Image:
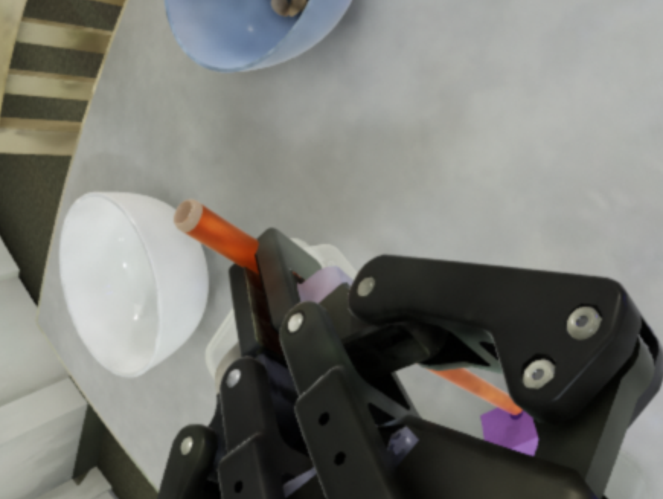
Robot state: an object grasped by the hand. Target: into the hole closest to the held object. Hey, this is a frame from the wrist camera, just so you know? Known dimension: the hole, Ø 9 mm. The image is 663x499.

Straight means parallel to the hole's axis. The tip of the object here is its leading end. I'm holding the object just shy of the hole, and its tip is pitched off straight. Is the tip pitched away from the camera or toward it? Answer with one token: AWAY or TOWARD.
AWAY

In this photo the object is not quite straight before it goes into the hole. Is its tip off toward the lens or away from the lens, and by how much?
Away from the lens, 16°

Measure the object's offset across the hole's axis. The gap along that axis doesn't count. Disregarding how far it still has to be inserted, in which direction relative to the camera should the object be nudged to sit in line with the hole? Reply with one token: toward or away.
away
